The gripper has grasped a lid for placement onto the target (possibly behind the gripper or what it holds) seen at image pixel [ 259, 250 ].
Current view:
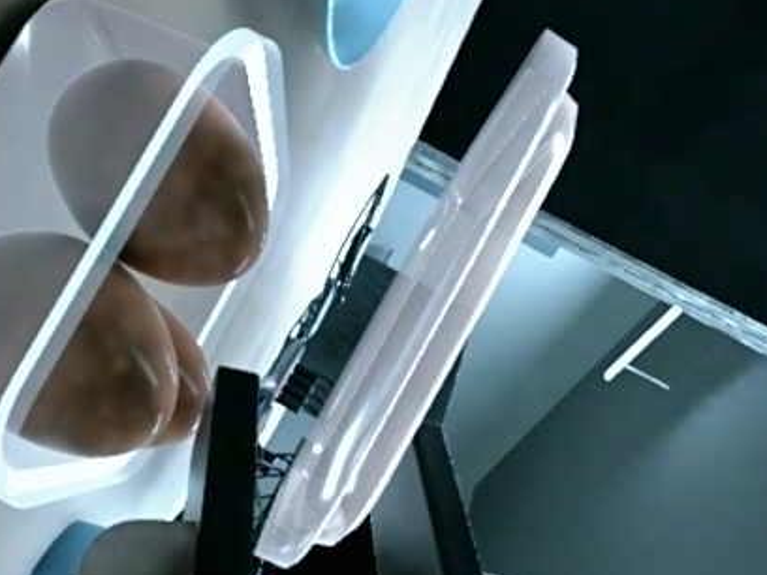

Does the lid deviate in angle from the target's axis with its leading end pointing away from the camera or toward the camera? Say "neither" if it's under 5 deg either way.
neither
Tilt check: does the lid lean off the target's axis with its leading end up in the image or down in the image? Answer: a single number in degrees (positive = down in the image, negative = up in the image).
-1.4
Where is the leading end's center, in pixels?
x=379, y=315
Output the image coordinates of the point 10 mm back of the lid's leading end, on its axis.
x=418, y=336
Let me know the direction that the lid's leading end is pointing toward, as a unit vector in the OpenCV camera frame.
[-0.87, -0.48, -0.02]
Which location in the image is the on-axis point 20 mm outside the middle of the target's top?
x=339, y=292
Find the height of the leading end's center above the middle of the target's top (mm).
30 mm
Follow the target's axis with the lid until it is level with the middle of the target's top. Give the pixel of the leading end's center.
x=260, y=252
